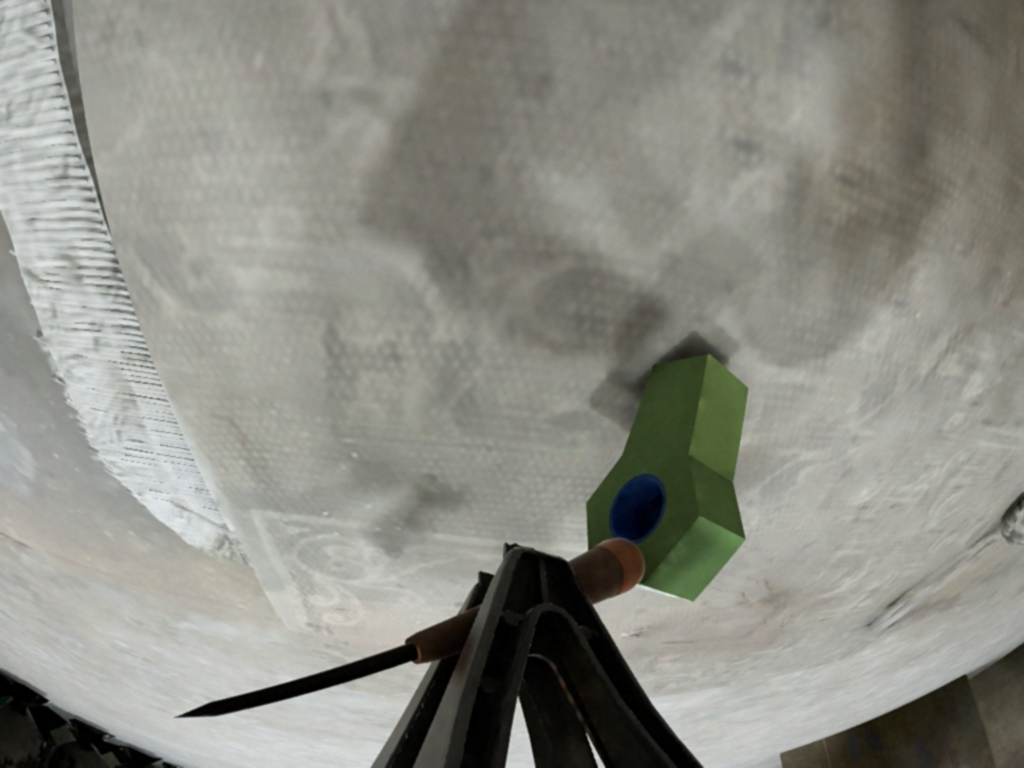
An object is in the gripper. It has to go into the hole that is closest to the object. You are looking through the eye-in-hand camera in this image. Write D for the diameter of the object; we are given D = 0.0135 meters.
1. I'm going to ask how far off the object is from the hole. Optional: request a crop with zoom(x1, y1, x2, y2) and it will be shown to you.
zoom(500, 410, 810, 720)
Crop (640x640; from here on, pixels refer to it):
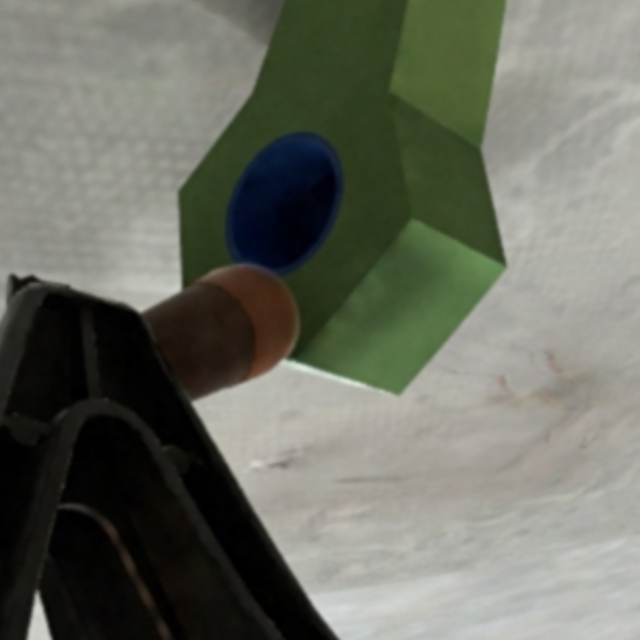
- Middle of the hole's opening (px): (282, 204)
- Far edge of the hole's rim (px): (240, 188)
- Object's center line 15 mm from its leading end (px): (185, 348)
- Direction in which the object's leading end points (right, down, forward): [0.71, -0.01, 0.70]
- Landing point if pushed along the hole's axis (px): (304, 328)
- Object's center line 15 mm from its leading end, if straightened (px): (171, 276)
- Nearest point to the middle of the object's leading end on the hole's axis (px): (241, 184)
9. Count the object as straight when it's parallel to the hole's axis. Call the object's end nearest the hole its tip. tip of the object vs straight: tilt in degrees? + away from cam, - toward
+20.3°
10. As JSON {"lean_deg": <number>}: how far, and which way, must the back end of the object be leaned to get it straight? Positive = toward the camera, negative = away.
{"lean_deg": -20.3}
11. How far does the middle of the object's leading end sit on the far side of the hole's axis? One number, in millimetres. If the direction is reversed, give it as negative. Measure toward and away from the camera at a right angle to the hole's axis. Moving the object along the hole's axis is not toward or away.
-13
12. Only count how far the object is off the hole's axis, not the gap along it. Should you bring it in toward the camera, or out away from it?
Out away from it
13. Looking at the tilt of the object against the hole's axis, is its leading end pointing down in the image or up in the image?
Up
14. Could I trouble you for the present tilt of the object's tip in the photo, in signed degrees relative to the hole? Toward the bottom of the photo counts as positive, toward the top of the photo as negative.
-25.2°
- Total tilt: 32.0°
